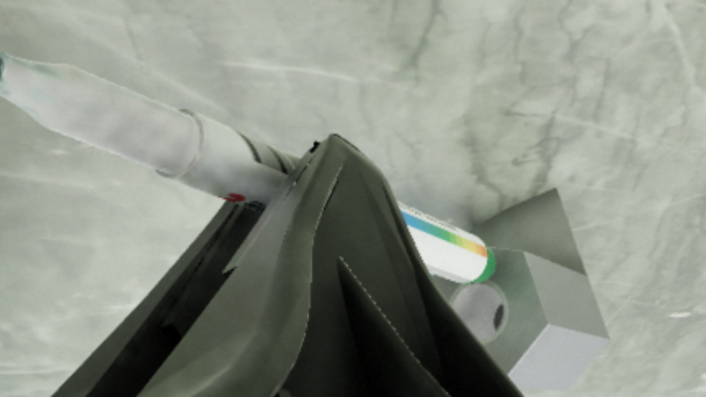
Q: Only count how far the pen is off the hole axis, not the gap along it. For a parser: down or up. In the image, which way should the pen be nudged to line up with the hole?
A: down

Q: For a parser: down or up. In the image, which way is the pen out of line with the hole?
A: up
